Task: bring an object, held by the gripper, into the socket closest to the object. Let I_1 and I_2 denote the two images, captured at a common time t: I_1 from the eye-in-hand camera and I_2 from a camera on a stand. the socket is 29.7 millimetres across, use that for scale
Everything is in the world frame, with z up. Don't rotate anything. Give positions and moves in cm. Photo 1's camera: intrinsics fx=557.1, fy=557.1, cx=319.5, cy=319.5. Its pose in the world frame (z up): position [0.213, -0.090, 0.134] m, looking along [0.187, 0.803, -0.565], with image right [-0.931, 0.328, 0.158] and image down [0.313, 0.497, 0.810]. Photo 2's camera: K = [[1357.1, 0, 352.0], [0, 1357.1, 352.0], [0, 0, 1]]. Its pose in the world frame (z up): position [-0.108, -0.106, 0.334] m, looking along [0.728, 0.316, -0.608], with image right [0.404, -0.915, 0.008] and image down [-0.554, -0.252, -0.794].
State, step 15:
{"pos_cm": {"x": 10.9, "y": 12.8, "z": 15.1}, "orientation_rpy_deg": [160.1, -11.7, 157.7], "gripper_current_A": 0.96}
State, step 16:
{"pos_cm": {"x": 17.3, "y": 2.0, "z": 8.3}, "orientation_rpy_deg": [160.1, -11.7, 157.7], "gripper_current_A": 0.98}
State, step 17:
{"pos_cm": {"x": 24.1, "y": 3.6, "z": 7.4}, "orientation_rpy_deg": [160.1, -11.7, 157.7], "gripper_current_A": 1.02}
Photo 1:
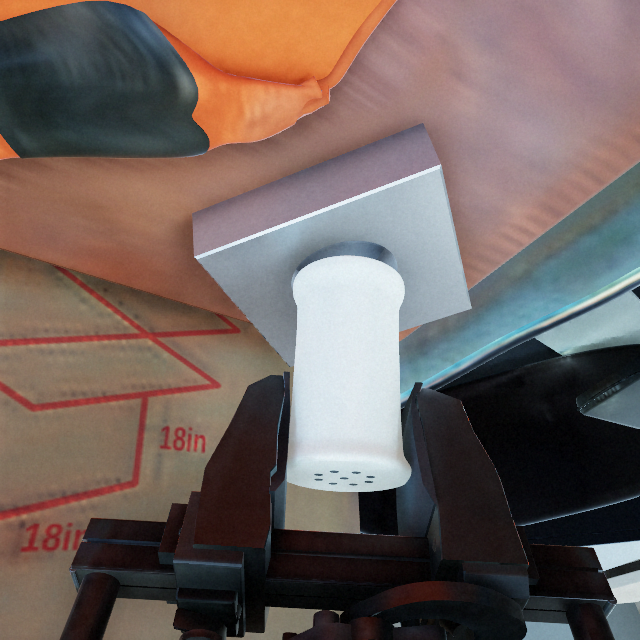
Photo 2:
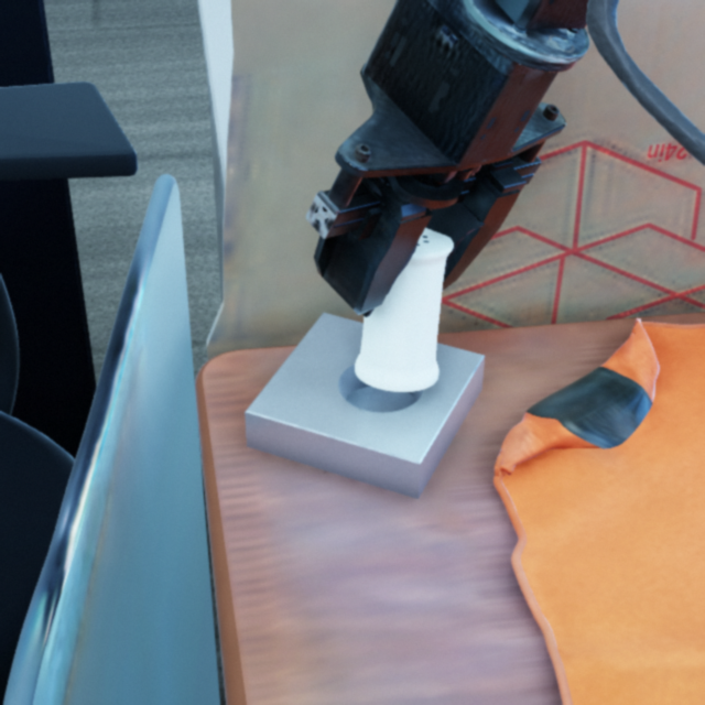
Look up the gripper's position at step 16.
{"x": 17.3, "y": 2.0, "z": 8.3}
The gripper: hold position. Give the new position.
{"x": 24.1, "y": 3.6, "z": 7.4}
